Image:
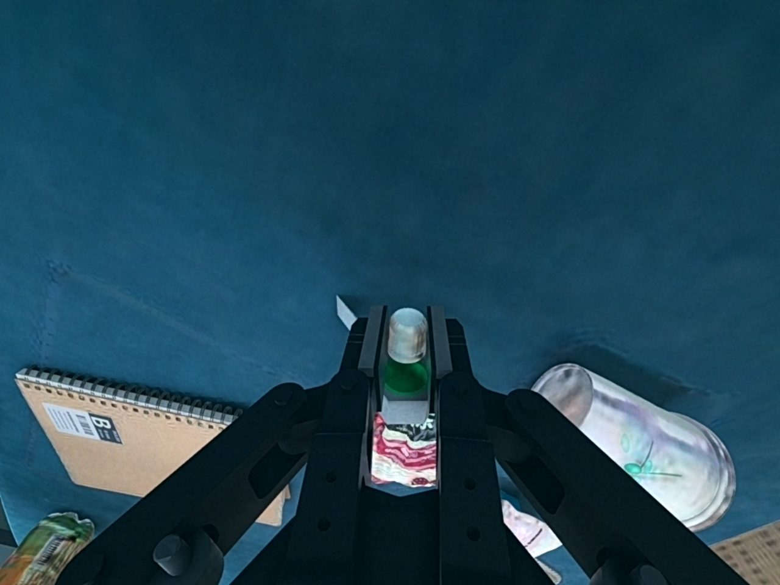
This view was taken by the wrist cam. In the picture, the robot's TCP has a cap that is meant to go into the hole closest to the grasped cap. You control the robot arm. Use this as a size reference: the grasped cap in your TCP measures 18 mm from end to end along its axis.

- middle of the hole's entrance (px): [405, 375]
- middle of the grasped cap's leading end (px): [406, 349]
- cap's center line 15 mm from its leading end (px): [408, 322]
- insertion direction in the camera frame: [-0.04, 0.84, 0.55]
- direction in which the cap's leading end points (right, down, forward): [-0.02, 0.83, 0.56]
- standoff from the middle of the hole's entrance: 17.6 mm
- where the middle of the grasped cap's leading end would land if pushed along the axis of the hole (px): [404, 378]

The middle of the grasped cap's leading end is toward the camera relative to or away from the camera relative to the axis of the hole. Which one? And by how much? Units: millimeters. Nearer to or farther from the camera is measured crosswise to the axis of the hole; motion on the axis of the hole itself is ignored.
toward, 2.1 mm

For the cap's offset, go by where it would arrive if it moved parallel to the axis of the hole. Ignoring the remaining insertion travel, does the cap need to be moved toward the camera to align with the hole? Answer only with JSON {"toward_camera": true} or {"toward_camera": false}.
{"toward_camera": false}

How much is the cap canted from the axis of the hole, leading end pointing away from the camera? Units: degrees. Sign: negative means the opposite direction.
1

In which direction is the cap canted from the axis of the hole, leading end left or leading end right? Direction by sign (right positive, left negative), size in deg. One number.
1

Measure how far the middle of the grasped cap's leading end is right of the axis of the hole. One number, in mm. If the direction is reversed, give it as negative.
-0.5
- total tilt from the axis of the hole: 2°
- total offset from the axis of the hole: 2.2 mm
